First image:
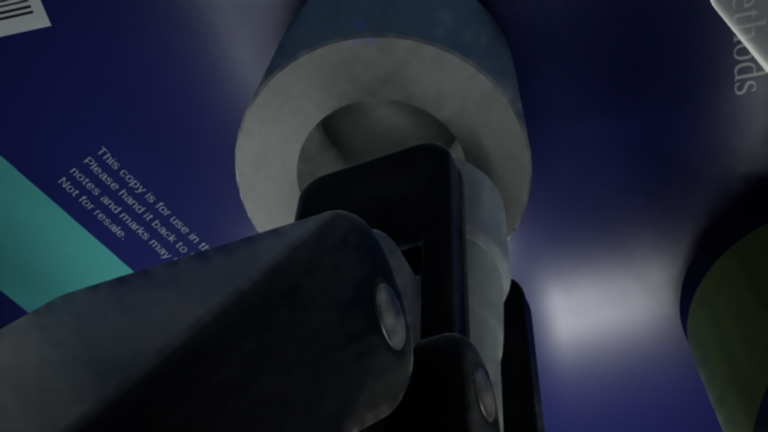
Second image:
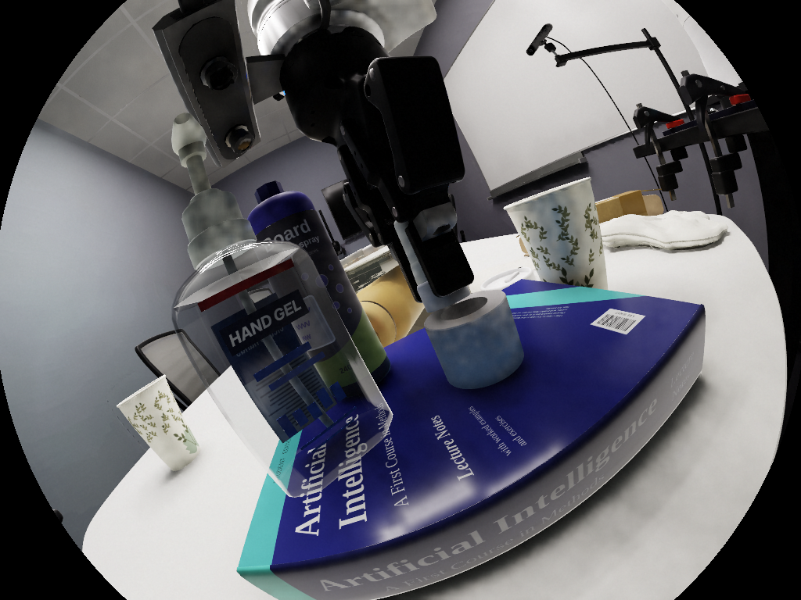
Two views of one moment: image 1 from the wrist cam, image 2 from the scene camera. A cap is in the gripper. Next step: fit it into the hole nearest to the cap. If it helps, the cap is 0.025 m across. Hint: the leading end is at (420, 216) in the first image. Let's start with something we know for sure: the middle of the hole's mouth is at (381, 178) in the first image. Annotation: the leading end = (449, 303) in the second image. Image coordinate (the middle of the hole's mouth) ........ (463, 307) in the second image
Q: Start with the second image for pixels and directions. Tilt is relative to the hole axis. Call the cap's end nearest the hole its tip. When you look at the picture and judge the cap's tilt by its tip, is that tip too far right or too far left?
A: The tip is too far right.
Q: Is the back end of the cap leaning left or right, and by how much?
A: Left, 1.6°
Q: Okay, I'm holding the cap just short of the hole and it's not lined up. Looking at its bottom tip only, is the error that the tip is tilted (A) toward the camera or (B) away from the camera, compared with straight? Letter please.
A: A
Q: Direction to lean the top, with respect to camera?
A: Toward the camera.
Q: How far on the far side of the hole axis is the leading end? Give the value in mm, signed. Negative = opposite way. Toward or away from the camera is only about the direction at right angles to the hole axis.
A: +3.6
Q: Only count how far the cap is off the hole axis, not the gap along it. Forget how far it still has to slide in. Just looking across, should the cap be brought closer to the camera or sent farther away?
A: closer
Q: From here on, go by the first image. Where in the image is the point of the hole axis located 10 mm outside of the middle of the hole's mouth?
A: (377, 211)
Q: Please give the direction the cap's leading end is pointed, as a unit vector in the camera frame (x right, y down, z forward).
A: [0.04, -0.65, 0.76]
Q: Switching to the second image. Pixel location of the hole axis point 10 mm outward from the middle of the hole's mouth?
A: (456, 290)
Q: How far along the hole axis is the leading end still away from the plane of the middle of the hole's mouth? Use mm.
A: 4.4 mm
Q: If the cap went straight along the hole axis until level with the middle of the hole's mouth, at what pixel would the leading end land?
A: (452, 310)
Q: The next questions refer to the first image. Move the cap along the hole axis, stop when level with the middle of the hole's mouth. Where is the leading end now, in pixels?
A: (421, 201)
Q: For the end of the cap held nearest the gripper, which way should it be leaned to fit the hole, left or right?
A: left
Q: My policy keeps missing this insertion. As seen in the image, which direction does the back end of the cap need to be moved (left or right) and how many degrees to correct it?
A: Left, 1.8 degrees
